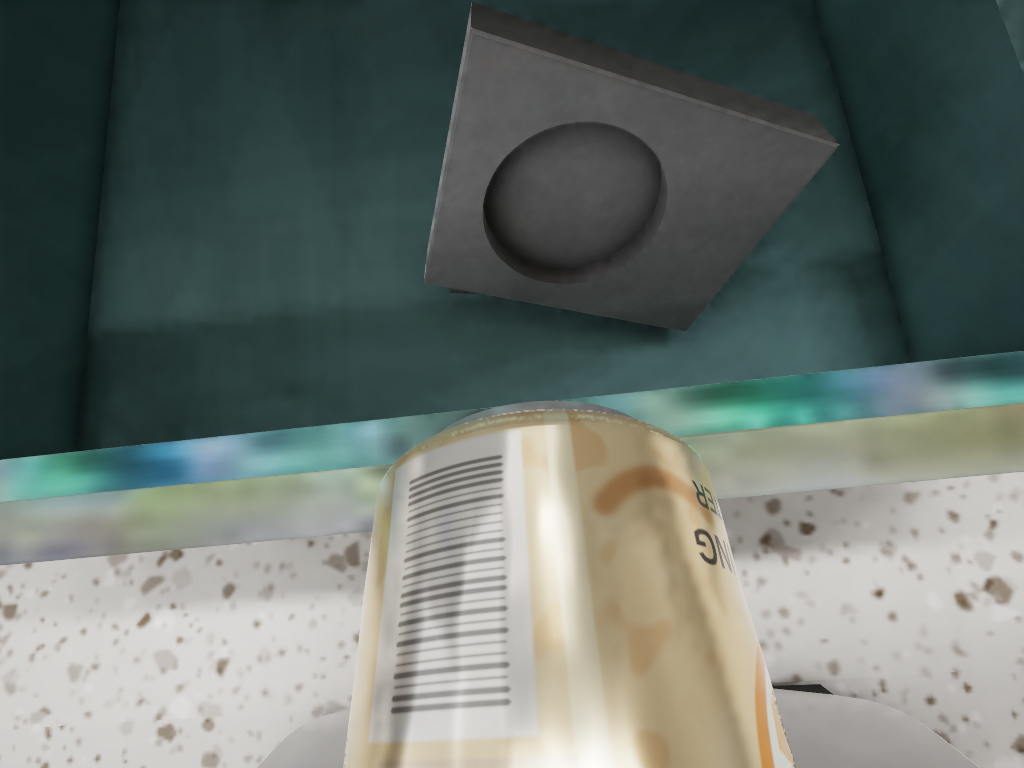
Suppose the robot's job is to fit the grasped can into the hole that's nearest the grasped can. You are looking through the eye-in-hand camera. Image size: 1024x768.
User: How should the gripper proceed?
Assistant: Move the grasped can 18.7 mm to the right and 21.6 mm away from the viewer. Then push it straight in.
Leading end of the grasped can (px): (538, 460)
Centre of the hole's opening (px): (573, 214)
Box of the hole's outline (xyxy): [483, 122, 666, 283]
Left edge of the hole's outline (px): (484, 230)
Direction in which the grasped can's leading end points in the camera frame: [-0.04, -0.82, 0.57]
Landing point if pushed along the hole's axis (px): (516, 172)
